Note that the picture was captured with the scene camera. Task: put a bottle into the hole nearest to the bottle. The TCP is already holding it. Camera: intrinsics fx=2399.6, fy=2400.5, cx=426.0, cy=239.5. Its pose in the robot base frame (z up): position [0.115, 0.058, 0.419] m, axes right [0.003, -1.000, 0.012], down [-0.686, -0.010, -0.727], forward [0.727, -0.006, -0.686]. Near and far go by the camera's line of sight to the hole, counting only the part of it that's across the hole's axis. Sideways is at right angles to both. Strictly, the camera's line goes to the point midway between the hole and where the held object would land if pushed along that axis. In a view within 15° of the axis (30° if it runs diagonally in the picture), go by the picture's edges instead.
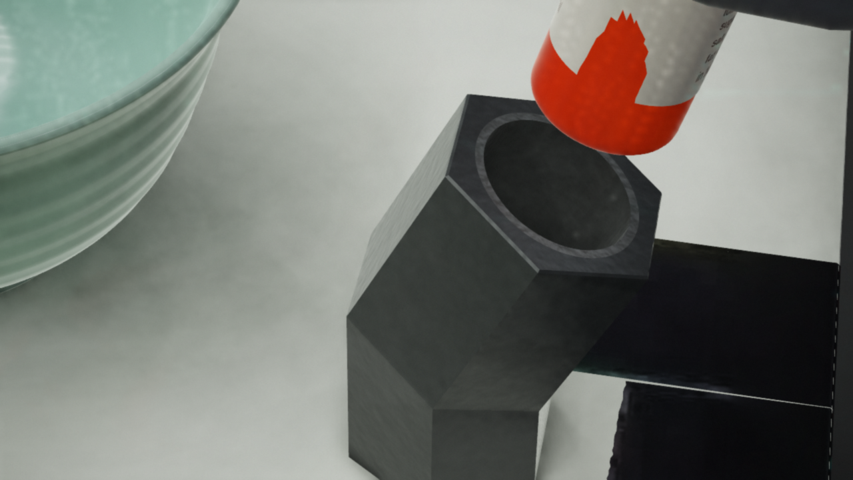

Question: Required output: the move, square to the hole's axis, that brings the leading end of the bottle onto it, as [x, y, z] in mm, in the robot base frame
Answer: [6.0, -4.9, -2.0]
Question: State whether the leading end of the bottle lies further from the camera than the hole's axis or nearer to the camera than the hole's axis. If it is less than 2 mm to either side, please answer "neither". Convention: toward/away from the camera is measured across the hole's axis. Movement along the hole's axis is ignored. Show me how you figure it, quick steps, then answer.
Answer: Leading end at (599, 111), hole at (557, 183)
Gap along the axis ≈ 27.2 mm
Pushed straight in, it lands at (536, 195)
Its miss has a component of 22.5 px nearer to the camera
Scale that way ≈ 2.93 px/mm
Offset = 22.5 / 2.93 = 7.7 mm
Answer: nearer
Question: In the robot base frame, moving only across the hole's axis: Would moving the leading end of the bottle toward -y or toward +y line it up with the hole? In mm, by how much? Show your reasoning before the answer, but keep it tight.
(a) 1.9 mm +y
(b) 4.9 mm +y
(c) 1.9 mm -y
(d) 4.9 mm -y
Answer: Move to the right ≈ 2.2 mm, along [-0.43, -0.81, -0.41]
Move further from the camera ≈ 7.7 mm, along [0.90, -0.41, -0.14]
y: 2.2 × -0.81 + 7.7 × -0.41 = -4.9 mm
Answer: d
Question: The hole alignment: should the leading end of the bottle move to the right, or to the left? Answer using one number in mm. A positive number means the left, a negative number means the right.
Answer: -2.2
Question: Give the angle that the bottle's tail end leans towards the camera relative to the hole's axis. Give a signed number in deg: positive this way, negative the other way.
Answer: -2
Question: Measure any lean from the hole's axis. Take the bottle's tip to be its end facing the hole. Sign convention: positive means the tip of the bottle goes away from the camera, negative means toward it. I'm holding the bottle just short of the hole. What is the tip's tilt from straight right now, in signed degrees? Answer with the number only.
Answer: -2
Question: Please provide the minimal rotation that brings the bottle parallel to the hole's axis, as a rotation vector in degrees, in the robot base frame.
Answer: [9, -6, -2]
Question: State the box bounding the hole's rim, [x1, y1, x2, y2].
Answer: [483, 120, 630, 249]
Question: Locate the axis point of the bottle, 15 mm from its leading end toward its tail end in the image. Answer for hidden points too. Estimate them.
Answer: (625, 53)
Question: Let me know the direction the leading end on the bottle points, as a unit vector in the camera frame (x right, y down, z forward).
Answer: [-0.30, 0.73, 0.61]
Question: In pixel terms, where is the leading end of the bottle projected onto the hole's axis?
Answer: (621, 99)
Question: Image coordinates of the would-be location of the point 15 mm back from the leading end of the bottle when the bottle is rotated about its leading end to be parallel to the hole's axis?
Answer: (636, 61)
